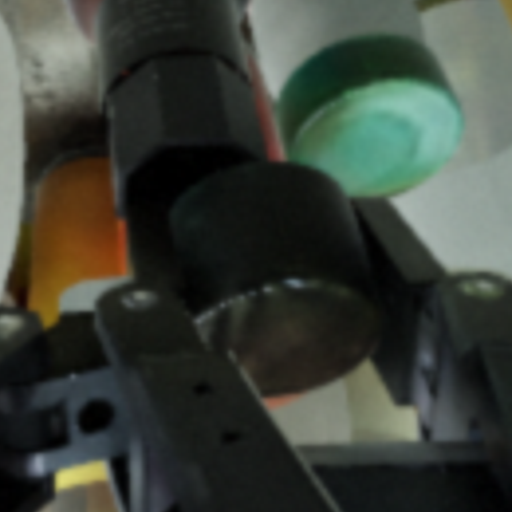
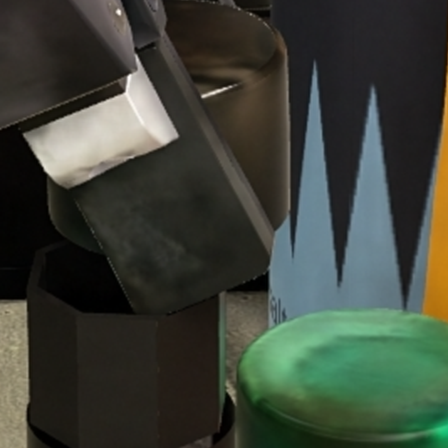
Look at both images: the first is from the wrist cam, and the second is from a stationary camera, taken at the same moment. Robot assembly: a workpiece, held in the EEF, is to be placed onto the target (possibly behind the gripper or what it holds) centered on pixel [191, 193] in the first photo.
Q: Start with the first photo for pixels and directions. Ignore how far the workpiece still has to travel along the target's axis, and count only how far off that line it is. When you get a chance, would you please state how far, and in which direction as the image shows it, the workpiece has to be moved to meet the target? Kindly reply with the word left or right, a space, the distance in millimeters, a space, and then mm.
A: left 10.0 mm

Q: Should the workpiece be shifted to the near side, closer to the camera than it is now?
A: Yes
